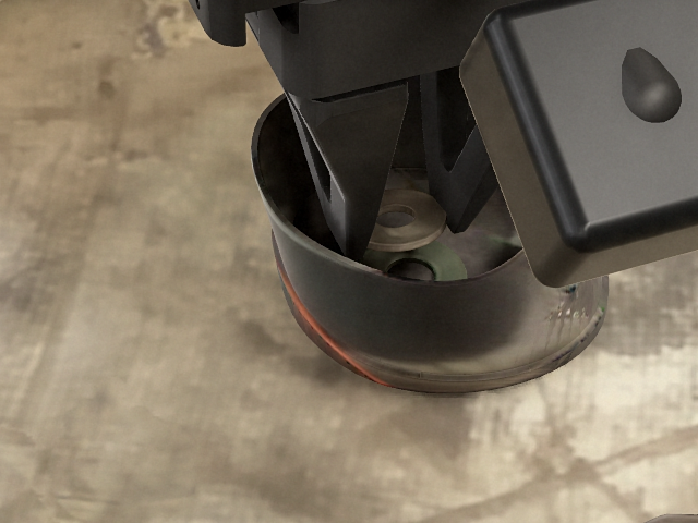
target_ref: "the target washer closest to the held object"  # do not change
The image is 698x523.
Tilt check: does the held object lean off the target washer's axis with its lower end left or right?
Right

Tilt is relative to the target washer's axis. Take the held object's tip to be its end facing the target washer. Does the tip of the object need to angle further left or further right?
Further left

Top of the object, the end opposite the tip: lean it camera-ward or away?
Camera-ward

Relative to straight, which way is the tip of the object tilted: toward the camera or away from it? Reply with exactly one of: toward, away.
toward

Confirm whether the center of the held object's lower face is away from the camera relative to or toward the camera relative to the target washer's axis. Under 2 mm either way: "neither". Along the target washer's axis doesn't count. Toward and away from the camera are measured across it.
neither
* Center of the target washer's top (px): (409, 274)
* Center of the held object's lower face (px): (394, 223)
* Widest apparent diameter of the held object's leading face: 105 px
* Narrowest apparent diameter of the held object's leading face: 56 px
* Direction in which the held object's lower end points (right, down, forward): [0.06, 0.83, 0.56]
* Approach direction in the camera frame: [-0.01, 0.71, 0.70]
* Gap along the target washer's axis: 14.9 mm
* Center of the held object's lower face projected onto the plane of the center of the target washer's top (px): (393, 270)
